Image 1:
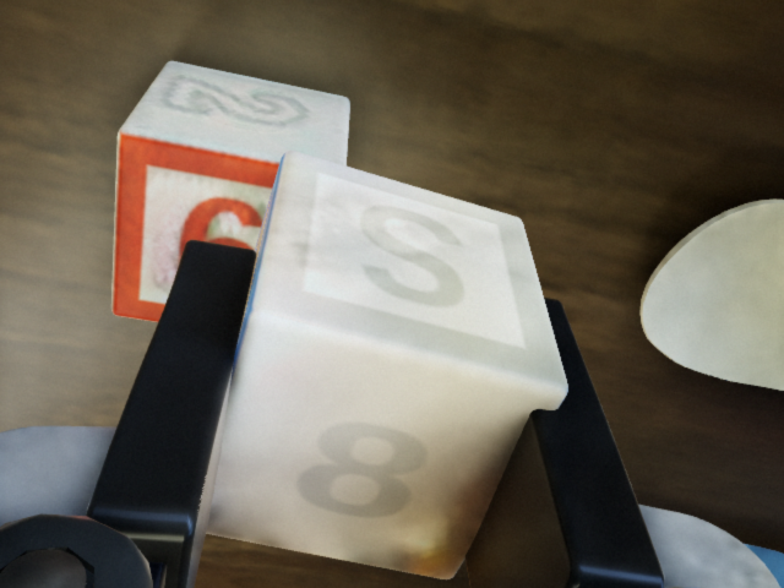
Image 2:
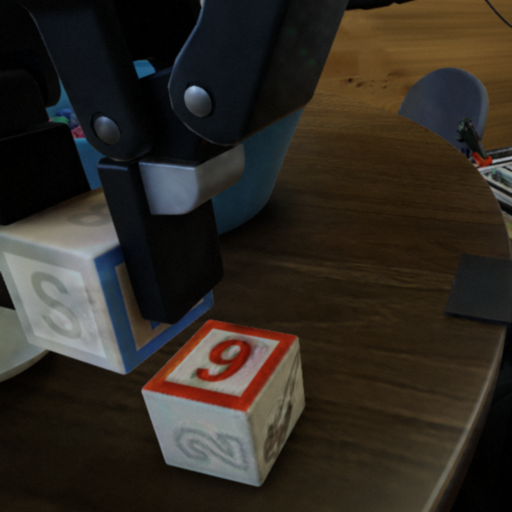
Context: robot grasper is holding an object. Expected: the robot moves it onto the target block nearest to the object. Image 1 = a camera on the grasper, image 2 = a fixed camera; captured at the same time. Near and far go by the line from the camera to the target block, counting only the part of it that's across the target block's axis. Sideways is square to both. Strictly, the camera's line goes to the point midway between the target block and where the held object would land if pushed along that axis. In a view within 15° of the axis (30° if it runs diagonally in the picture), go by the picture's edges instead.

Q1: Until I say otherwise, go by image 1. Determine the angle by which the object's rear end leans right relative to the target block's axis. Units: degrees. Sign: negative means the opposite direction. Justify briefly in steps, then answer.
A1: Leading end at (369, 282)
20 mm back along its center line: (368, 392)
If it were straight, that would be at (371, 388)
The difference has a component of 1.5 px left
At about 9.8 px/mm, that's 1.5 / 9.8 = 0.2 mm
Its rear end leans asin(0.2 / 20) = 1° that way, so its leading end points right
=> -1

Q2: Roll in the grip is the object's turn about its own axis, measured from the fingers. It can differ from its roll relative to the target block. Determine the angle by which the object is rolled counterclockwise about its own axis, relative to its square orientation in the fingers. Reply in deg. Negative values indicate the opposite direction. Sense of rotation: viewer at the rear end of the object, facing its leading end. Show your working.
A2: Across its leading end, its midline runs from (253, 250) to (477, 311)
Square in the fingers, that would run from (251, 261) to (481, 301)
So it's rolled about 6° clockwise
=> -6

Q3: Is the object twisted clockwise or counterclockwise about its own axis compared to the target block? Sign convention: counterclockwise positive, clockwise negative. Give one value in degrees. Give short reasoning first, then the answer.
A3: Across its leading end, its midline runs from (253, 250) to (477, 311)
Matched to the target block, that would run from (251, 261) to (481, 301)
So it's rolled about 6° clockwise
=> -6

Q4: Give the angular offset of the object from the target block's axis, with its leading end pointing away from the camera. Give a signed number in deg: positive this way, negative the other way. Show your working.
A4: If it were straight, the object would be seen about 33° from end-on
It's seen about 34° from end-on
Its rear end leans 34 - 33 = 1° away from the camera, so its leading end points towards the camera
=> -1

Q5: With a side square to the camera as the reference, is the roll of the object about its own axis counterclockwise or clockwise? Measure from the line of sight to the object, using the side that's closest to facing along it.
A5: clockwise

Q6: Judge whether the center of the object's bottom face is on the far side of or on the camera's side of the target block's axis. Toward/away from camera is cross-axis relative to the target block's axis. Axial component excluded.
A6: camera's side

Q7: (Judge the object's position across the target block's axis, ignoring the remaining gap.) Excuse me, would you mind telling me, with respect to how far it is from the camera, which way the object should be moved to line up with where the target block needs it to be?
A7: Farther from the camera
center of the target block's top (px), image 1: (221, 249)
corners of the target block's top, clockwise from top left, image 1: (115, 128), (348, 172), (310, 350), (108, 319)
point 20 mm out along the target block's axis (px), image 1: (197, 335)
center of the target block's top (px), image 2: (225, 359)
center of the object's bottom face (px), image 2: (128, 324)
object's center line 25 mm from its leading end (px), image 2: (101, 234)
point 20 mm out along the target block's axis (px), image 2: (212, 299)
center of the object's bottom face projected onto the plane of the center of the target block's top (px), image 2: (143, 366)
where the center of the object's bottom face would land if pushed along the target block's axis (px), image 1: (367, 225)

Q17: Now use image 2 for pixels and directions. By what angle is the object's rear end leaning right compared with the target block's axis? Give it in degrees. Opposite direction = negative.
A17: +1
